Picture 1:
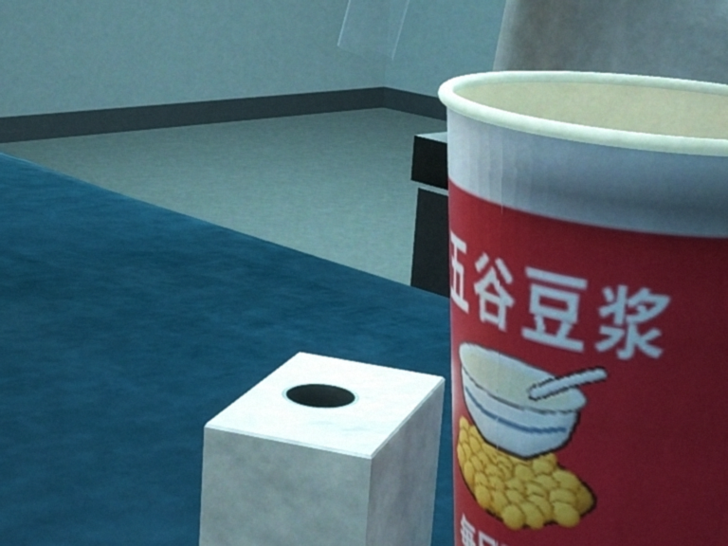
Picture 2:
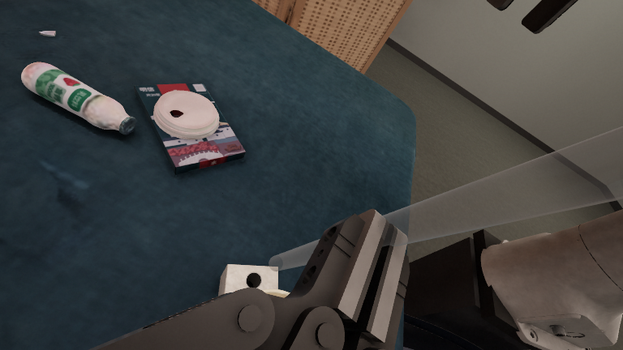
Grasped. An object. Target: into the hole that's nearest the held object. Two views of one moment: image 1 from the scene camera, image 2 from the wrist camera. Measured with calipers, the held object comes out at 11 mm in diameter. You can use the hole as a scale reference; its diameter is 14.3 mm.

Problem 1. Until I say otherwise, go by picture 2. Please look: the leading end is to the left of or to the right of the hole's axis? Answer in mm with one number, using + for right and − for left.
-0.1
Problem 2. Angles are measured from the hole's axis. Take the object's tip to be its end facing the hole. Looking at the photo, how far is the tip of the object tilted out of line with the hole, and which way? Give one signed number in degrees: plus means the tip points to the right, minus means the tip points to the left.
-2°
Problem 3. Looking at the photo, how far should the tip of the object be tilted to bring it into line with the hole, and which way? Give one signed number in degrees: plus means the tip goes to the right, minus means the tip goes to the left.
2°
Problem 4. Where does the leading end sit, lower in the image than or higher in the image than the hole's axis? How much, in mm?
4.8 mm lower
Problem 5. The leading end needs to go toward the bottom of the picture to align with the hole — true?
No
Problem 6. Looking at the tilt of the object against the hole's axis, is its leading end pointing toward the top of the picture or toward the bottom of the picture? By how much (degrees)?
11° up
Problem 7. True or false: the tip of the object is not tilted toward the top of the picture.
False
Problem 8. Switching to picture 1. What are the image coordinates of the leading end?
(365, 52)
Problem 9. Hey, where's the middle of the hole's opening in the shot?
(320, 395)
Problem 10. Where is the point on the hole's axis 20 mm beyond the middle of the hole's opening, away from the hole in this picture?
(326, 302)
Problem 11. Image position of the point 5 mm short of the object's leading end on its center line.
(372, 27)
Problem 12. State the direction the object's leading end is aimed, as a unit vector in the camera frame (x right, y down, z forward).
[-0.26, 0.92, 0.29]
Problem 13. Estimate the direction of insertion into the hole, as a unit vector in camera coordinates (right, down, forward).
[-0.07, 0.96, 0.26]
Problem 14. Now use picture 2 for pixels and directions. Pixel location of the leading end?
(275, 263)
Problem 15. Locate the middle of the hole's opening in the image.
(253, 280)
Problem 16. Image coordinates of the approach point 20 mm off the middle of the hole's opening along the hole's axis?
(259, 274)
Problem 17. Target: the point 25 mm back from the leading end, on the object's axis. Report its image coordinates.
(287, 259)
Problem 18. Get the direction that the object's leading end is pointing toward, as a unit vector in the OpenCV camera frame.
[-0.44, 0.38, 0.81]
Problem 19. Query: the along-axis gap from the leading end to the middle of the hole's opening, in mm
71.3
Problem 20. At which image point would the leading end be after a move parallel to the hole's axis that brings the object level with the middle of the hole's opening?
(253, 285)
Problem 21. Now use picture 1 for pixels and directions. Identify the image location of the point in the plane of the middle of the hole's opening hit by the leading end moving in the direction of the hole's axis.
(341, 400)
